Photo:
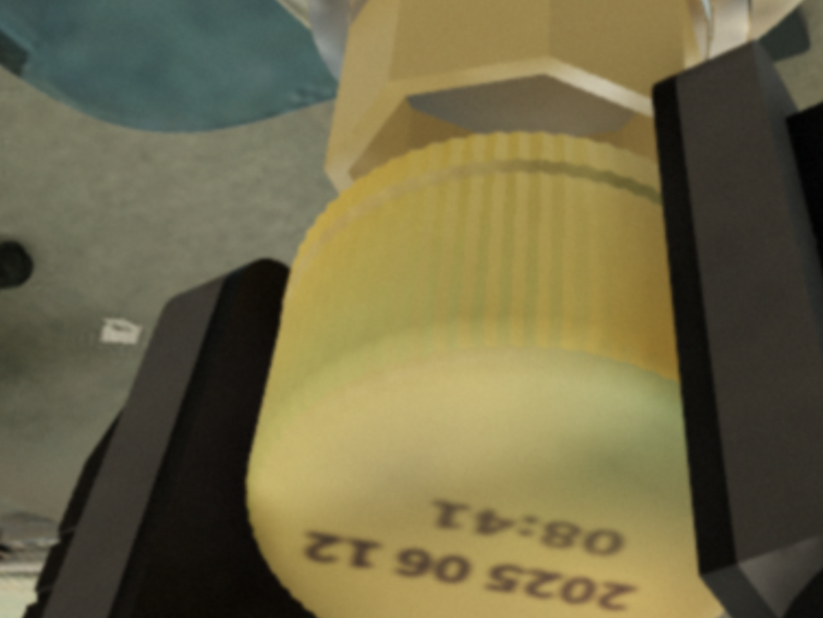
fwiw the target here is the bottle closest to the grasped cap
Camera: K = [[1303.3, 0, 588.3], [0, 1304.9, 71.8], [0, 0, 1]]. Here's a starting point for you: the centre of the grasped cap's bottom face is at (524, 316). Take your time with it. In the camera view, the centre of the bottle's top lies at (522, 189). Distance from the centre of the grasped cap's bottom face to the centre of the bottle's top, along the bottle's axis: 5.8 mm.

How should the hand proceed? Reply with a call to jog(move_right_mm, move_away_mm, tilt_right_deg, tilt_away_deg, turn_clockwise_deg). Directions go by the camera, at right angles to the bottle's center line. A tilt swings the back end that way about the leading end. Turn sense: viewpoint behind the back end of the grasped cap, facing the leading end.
jog(-0.6, -6.2, 0, 13, 0)
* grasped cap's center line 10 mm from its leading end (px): (519, 437)
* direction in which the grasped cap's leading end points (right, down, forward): [-0.01, -0.56, 0.83]
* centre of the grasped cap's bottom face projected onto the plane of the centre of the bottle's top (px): (528, 244)
